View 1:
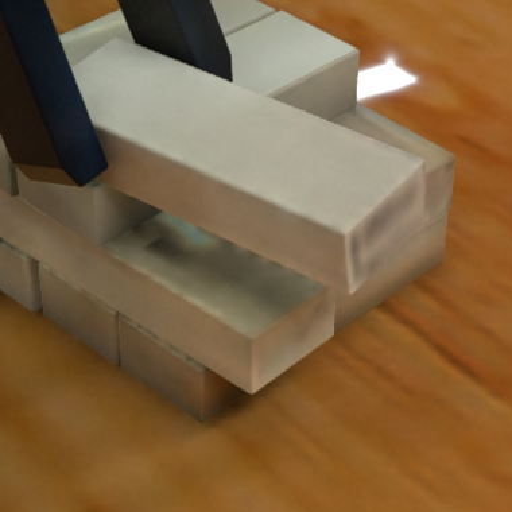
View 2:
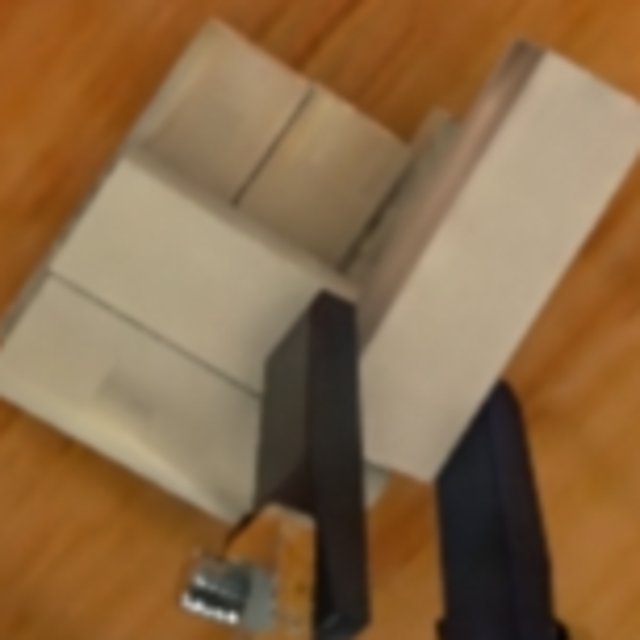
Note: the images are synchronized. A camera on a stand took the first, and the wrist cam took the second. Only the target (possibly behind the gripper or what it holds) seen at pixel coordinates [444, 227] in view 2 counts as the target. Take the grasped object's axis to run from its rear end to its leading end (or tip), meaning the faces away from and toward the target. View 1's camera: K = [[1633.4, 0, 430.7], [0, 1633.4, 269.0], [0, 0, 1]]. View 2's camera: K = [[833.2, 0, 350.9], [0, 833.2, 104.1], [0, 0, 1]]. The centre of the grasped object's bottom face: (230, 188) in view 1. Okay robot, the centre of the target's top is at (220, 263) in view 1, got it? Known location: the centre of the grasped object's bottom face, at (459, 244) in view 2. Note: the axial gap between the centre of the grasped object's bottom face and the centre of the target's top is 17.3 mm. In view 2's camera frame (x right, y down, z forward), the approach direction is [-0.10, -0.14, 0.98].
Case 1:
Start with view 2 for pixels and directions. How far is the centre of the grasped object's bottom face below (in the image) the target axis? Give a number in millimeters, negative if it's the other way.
-1.9
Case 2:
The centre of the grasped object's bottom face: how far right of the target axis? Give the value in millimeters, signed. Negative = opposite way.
-1.1
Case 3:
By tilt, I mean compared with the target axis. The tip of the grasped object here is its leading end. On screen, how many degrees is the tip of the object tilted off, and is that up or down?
6°, up
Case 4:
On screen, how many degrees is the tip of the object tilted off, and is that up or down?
6°, up
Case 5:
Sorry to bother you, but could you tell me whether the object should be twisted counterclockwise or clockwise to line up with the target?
Clockwise
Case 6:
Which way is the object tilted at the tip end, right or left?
Left
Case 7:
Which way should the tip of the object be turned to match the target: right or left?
Right
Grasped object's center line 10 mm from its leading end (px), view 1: (223, 146)
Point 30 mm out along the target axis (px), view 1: (218, 134)
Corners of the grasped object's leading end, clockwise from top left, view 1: (43, 157), (128, 95), (430, 221), (350, 298)
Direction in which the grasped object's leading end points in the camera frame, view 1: [0.05, 0.74, 0.67]
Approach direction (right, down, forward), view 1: [-0.07, 0.78, 0.62]
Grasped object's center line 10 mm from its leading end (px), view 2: (477, 267)
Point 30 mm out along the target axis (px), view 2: (483, 278)
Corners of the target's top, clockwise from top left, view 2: (448, 112), (547, 175), (441, 337), (341, 279)
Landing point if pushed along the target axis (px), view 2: (439, 218)
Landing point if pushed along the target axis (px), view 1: (231, 261)
